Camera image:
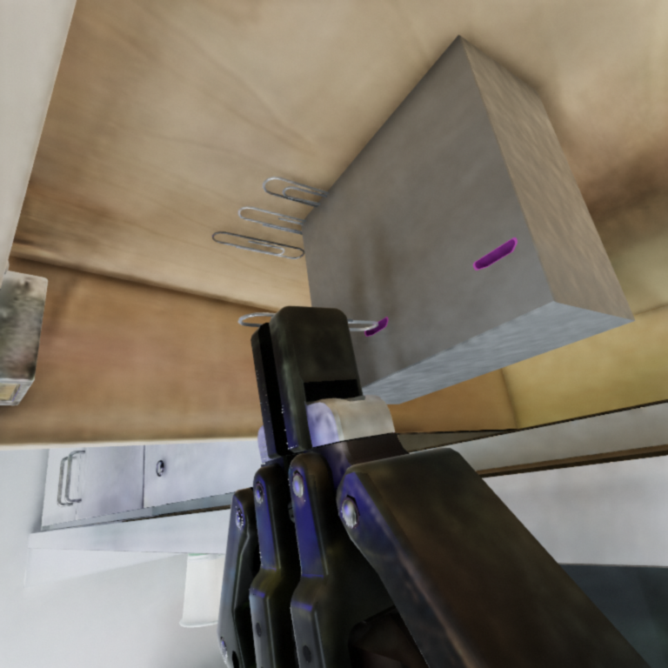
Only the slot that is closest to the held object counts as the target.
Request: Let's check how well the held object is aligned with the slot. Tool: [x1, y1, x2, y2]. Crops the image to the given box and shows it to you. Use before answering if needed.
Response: [310, 270, 410, 370]
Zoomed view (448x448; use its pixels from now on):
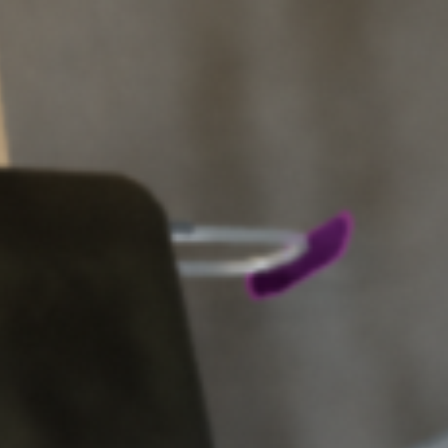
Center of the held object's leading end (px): (294, 255)
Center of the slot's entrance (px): (298, 261)
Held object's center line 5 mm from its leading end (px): (241, 253)
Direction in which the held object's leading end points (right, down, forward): [0.83, 0.02, 0.56]
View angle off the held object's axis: 50°
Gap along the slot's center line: 1 mm
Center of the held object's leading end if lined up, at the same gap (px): (290, 260)
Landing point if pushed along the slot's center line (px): (302, 256)
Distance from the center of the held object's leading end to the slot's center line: 1 mm
